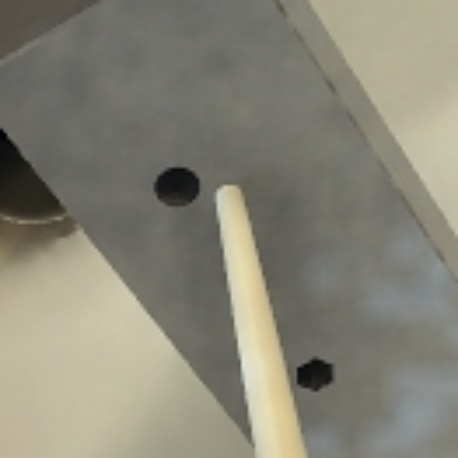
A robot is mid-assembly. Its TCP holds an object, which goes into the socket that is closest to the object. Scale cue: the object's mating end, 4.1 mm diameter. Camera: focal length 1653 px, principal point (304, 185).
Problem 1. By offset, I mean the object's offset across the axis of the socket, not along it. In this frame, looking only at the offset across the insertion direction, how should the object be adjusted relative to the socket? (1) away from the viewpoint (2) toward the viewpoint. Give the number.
2
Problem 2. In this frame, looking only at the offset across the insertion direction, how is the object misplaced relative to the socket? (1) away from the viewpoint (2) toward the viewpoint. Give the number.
1
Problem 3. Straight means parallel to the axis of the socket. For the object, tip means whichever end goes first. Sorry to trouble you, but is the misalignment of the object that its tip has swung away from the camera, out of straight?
No
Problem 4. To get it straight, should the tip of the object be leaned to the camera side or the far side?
Lean it 8° to the far side.
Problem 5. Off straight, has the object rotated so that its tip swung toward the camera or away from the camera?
Toward the camera
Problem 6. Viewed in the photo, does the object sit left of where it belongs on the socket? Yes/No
No
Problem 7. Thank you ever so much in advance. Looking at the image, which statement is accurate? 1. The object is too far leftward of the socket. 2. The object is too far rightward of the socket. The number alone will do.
2
